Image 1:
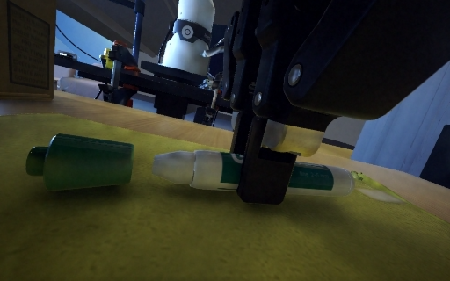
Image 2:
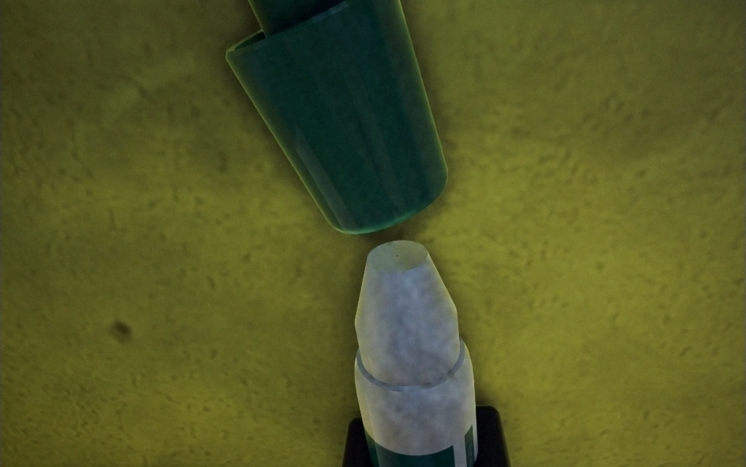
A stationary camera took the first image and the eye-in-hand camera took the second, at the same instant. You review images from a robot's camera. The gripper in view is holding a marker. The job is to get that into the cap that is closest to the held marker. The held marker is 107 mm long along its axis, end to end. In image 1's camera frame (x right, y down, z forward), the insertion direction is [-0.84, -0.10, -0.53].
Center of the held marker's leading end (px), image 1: (153, 164)
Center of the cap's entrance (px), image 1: (131, 163)
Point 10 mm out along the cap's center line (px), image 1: (157, 164)
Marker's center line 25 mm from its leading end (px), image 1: (210, 169)
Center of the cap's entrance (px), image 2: (387, 196)
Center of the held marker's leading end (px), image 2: (397, 255)
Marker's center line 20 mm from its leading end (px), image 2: (412, 369)
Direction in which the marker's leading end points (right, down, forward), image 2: [-0.14, -0.87, -0.48]
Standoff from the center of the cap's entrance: 0.82 cm
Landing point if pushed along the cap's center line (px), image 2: (373, 204)
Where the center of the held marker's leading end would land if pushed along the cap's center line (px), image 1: (131, 164)

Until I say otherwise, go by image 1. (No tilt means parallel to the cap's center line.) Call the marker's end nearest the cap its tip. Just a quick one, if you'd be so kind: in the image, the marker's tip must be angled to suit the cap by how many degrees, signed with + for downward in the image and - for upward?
+4°

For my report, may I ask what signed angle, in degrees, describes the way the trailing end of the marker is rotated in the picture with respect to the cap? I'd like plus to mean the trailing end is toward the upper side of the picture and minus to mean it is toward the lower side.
-4°

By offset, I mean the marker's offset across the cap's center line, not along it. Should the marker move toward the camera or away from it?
away

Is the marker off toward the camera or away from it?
toward

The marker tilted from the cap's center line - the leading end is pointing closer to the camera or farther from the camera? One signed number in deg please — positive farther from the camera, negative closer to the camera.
14

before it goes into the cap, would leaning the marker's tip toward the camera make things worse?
no

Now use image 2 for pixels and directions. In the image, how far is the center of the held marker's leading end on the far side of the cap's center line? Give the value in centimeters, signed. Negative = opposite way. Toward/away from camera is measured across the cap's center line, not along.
-0.02
